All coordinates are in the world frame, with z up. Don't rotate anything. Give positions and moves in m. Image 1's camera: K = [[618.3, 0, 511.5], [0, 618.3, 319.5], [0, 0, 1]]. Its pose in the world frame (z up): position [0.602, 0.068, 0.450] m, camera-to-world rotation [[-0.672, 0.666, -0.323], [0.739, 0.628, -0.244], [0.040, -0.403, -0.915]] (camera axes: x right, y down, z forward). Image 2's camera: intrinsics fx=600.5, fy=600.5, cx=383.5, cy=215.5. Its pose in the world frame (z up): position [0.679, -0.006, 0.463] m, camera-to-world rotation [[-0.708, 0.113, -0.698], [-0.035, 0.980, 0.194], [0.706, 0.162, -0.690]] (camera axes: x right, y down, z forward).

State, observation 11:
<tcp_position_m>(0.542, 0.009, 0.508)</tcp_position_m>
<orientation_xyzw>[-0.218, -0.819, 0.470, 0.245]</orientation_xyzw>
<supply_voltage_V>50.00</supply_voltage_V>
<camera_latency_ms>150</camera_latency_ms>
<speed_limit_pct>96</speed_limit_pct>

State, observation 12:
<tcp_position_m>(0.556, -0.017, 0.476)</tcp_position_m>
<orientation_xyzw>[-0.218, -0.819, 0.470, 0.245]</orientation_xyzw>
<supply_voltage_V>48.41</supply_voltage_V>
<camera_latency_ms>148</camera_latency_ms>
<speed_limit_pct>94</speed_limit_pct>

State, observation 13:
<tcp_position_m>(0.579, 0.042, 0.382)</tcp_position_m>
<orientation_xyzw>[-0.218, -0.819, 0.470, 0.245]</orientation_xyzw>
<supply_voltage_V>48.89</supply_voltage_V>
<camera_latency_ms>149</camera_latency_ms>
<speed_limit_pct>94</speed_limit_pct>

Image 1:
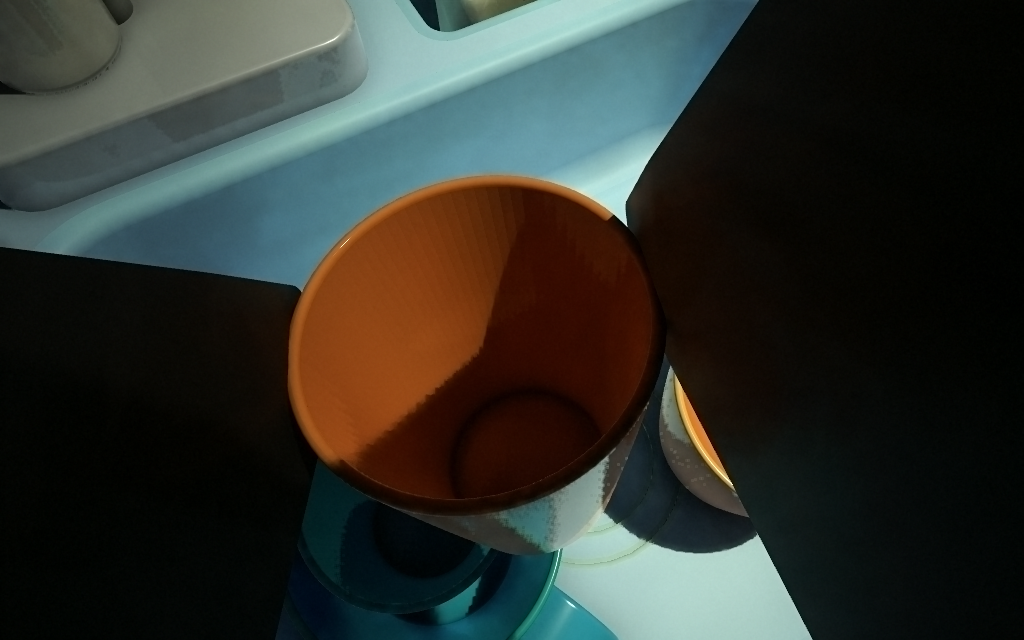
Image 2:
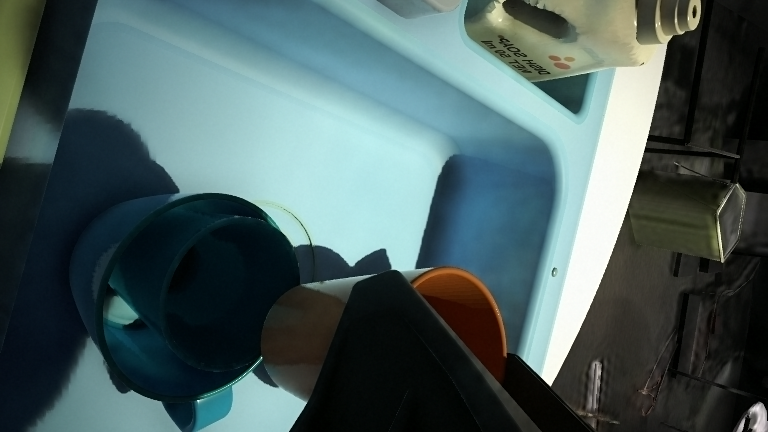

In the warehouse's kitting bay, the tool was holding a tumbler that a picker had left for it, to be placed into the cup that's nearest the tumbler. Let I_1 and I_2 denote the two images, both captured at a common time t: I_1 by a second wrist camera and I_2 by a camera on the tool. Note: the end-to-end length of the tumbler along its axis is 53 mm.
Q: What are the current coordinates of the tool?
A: (0.579, 0.042, 0.382)

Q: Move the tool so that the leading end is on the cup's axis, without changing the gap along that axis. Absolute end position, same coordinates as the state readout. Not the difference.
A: (0.597, 0.027, 0.382)

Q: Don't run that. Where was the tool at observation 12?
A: (0.556, -0.017, 0.476)

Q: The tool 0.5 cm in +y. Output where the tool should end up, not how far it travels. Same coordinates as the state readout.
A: (0.579, 0.047, 0.382)
